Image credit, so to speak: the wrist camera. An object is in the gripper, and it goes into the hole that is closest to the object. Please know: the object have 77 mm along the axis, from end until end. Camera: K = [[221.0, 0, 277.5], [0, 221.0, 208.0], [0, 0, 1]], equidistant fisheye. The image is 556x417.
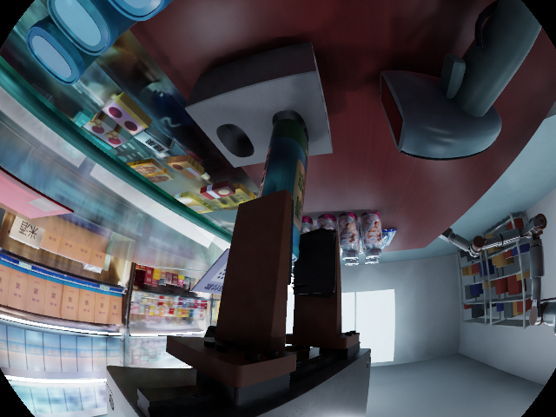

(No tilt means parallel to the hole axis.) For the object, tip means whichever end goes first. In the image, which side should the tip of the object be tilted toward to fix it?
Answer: Left
